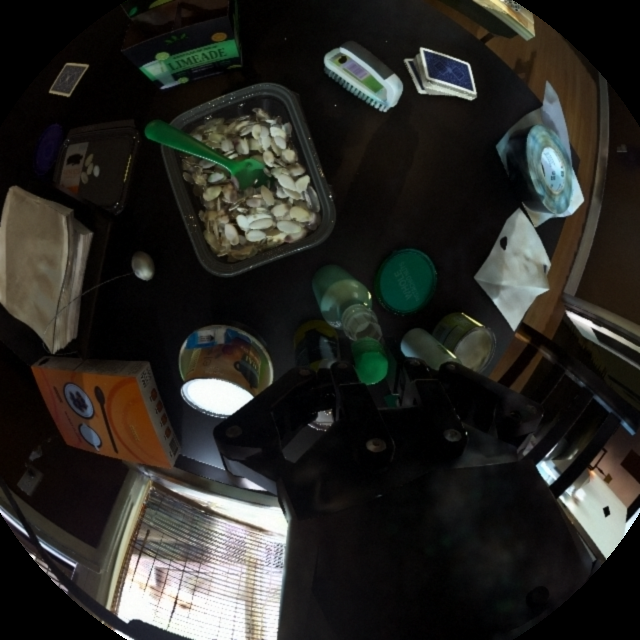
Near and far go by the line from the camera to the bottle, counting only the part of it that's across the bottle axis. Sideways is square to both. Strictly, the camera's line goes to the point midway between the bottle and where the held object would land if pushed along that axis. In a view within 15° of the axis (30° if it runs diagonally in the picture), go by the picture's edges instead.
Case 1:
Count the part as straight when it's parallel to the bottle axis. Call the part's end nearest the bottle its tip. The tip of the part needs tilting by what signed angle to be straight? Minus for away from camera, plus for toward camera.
+6°

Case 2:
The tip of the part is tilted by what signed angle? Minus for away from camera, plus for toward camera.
-6°

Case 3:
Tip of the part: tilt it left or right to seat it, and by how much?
Left by 5°

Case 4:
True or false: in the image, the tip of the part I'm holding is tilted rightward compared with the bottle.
True

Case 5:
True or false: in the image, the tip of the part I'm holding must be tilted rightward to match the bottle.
False

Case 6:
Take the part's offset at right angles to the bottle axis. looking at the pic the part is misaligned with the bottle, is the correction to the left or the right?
to the right

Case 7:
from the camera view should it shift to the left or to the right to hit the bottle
to the right

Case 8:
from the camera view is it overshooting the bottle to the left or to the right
to the left

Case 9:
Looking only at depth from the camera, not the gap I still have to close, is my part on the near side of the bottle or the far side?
It's on the far side.

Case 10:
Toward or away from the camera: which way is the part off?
Away from the camera
